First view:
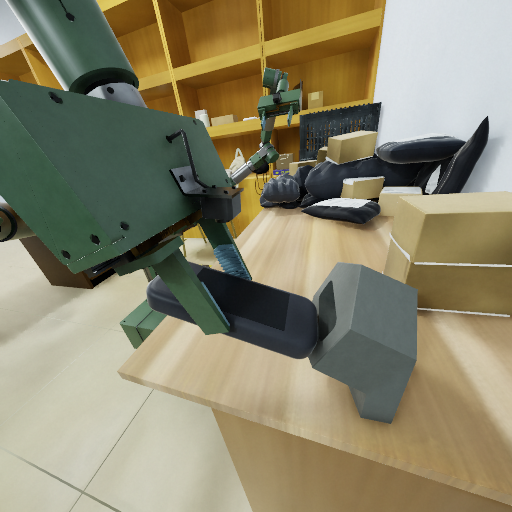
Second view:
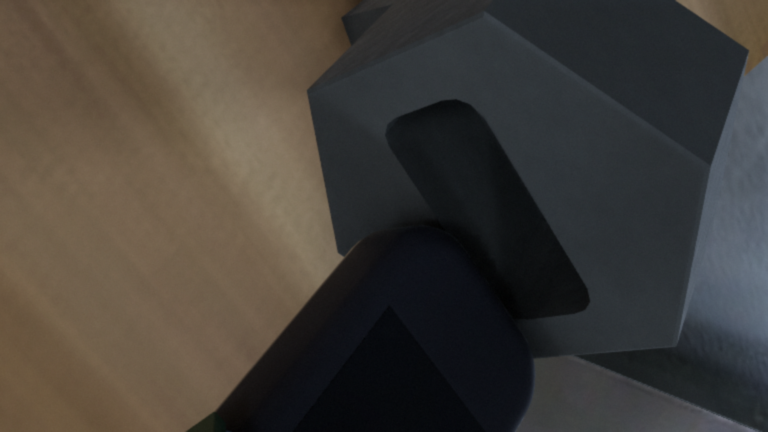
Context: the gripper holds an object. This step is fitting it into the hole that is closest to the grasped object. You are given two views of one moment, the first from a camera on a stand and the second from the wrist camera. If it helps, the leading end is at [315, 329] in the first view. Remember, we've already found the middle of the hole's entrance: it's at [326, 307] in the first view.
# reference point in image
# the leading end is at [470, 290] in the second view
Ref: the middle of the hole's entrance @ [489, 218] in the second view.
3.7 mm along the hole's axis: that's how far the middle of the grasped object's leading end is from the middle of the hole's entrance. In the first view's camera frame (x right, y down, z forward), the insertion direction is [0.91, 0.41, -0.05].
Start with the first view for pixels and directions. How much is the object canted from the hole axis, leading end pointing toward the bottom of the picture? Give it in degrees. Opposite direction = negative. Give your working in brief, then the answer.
Leading end at [315, 329]
50 mm back along its center line: [263, 312]
If it were straight, that would be at [266, 306]
The difference has a component of 7.1 px toward the bottom of the picture
At about 1.07 px/mm, that's 7.1 / 1.07 = 6.6 mm
Its back end leans asin(6.6 / 50) = 8° that way, so its leading end points toward the top of the picture
Answer: -8
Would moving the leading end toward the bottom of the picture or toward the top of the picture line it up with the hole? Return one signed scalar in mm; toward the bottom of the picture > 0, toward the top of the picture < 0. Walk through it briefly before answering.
Leading end at [315, 329], hole at [326, 307]
Gap along the axis ≈ 3.7 mm
Pushed straight in, it lands at [318, 331]
Its miss has a component of 24.6 px toward the bottom of the picture
Scale that way ≈ 1.06 px/mm
Offset = 24.6 / 1.06 = 23.2 mm
Answer: -23.2
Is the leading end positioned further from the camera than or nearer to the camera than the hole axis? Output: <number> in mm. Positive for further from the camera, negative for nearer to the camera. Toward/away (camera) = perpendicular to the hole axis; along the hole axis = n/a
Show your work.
The first view: leading end at [315, 329], hole at [326, 307]
The second view: leading end at [470, 290], hole at [489, 218]
Let g be the gap along the axis, d the offset away from the first view's camera, and s the offset downward in the first view
s ≈ 23.2 mm
In the first view it looks 1.8 mm out along the axis: 0.94 g + 0.35 d - 0.02 s = 1.8
In the second view it looks 5.4 mm across the axis (right is positive): -1.0 d + 0.07 s = 5.4
Solving: g = 3.8 mm, d = -3.8 mm
Answer: -3.8
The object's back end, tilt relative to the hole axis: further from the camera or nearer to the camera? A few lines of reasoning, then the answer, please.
If it were straight, the object would be seen about 70° from end-on
It's seen about 76° from end-on
Its back end leans 76 - 70 = 6° further from the camera, so its leading end points nearer to the camera
Answer: Further
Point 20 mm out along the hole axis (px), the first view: [307, 298]
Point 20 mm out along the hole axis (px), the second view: [457, 272]
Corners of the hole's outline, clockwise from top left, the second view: [375, 125], [467, 90], [600, 310], [506, 322]
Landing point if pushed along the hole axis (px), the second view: [475, 280]
